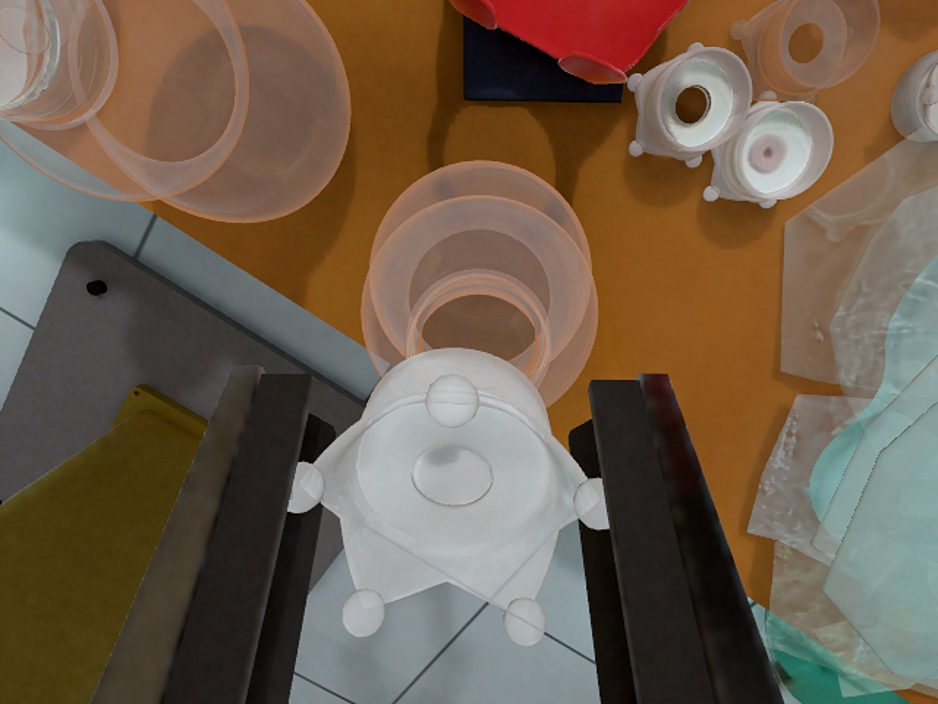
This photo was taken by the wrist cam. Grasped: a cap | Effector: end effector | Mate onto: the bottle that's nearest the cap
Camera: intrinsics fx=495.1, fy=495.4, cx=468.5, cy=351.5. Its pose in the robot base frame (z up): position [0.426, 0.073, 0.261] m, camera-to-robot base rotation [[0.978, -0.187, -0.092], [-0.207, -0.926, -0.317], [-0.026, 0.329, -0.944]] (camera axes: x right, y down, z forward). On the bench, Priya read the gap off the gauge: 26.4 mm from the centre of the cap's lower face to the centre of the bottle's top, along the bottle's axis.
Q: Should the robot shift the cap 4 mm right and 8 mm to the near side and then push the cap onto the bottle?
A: No. Swing the cap's rear end 5 deg to the near side, pivoting on its leading end. Then make that move, and push it straight on.
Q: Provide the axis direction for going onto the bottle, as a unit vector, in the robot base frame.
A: [0.00, 0.00, -1.00]
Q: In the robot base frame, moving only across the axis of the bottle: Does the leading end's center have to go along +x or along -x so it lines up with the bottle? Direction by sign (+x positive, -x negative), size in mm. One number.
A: 5
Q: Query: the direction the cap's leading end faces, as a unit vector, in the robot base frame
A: [0.02, 0.09, -1.00]
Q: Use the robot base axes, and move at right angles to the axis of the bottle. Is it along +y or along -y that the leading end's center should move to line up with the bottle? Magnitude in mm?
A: +y, 6 mm
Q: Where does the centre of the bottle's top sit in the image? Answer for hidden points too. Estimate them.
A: (476, 356)
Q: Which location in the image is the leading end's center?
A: (456, 431)
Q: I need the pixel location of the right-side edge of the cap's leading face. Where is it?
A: (547, 437)
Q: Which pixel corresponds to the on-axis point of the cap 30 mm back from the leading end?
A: (446, 539)
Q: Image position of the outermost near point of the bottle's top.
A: (482, 284)
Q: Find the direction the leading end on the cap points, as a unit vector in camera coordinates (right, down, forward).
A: [0.03, -0.41, 0.91]
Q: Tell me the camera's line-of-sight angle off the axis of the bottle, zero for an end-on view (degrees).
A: 20 deg
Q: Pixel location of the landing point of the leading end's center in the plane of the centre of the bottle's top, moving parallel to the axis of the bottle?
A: (461, 382)
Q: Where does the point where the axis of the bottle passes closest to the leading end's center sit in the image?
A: (475, 399)
